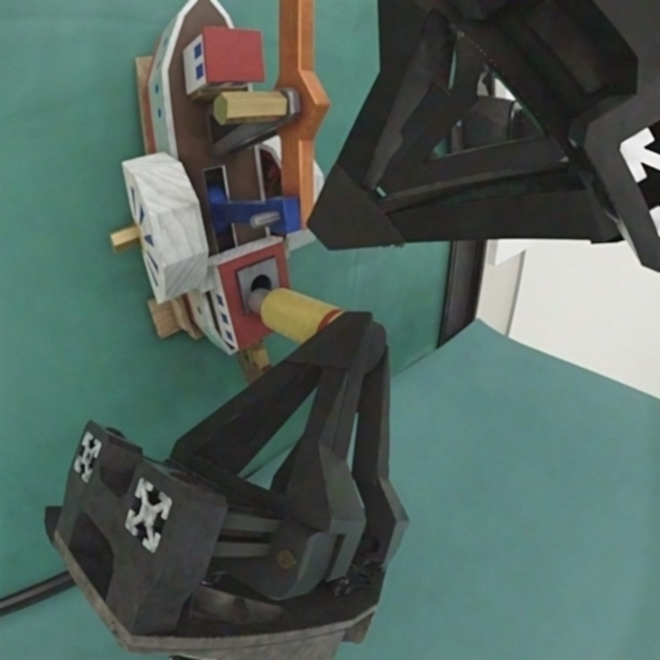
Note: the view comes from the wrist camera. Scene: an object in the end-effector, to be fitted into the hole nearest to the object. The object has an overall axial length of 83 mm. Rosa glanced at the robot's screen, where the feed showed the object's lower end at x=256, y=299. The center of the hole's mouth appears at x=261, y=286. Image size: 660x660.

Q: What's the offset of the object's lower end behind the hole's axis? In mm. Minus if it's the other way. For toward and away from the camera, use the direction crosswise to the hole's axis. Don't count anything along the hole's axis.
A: 0

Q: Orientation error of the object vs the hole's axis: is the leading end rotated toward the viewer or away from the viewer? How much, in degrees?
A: 1 deg away
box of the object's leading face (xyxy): [247, 288, 265, 309]
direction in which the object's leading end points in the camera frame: [-0.70, -0.30, 0.65]
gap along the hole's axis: 1 mm
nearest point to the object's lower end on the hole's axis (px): x=262, y=287
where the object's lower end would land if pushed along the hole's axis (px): x=256, y=298
